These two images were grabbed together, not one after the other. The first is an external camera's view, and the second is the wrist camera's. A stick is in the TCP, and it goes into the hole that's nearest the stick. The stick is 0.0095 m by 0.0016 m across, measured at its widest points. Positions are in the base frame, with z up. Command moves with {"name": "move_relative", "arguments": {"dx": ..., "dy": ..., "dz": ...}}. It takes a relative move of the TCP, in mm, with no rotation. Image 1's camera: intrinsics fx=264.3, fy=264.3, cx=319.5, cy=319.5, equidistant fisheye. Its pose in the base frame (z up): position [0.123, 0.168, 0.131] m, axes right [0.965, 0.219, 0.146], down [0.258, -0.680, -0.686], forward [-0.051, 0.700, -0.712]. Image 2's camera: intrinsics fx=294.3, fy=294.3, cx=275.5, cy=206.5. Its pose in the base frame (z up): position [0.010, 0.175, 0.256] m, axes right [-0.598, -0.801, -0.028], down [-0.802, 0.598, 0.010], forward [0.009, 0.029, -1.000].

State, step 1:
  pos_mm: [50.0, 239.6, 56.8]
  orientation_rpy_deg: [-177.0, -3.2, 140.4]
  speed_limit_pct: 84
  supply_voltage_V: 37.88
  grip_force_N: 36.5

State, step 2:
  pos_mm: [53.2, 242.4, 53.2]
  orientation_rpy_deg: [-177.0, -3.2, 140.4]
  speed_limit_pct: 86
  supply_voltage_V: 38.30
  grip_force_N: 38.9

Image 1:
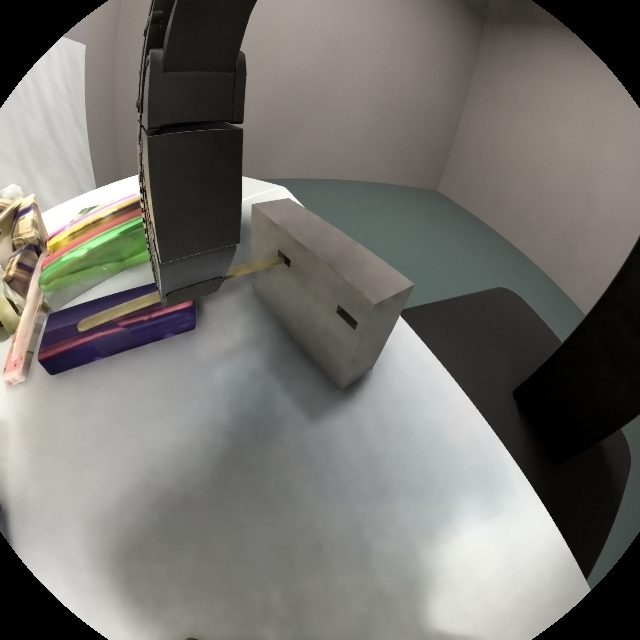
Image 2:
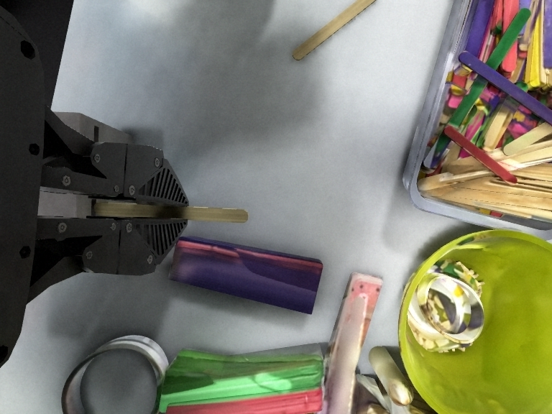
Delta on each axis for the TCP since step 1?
[3.2, 2.8, -3.6]
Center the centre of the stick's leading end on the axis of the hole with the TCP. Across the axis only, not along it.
{"name": "move_relative", "arguments": {"dx": -0.1, "dy": 0.1, "dz": -0.1}}
